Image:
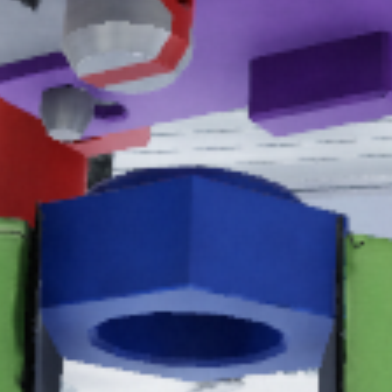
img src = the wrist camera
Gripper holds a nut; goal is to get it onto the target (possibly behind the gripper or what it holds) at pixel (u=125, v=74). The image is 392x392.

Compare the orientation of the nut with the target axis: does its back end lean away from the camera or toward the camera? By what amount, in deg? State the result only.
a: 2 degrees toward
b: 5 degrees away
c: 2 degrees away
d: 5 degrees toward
d

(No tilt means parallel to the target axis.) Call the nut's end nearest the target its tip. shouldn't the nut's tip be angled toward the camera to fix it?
yes

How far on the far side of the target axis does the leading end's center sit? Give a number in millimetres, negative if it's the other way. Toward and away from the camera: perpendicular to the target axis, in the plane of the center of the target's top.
2.1

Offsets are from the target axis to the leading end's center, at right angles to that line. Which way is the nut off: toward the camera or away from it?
Away from the camera, 2.1 mm.
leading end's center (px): [193, 210]
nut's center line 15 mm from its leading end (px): [189, 333]
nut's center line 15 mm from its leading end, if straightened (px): [188, 336]
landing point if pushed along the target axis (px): [198, 85]
